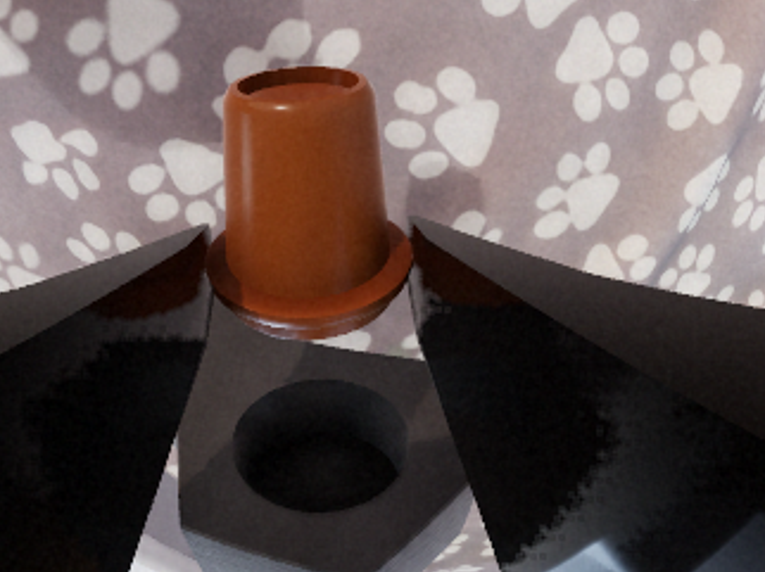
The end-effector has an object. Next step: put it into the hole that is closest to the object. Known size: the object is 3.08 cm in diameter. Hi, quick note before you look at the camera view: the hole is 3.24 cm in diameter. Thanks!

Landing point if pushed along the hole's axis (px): [317, 419]
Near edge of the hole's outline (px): [323, 512]
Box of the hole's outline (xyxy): [232, 379, 409, 512]
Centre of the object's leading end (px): [310, 285]
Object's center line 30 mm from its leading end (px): [298, 99]
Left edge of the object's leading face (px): [224, 288]
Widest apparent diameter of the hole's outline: 178 px
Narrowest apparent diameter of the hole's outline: 133 px
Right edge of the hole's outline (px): [408, 432]
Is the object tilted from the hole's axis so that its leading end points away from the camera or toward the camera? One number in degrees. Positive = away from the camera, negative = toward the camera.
-1
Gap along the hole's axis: 34 mm
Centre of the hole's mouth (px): [320, 440]
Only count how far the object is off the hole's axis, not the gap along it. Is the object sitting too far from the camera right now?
Yes
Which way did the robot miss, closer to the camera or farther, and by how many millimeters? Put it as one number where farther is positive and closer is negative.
+5 mm
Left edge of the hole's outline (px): [231, 441]
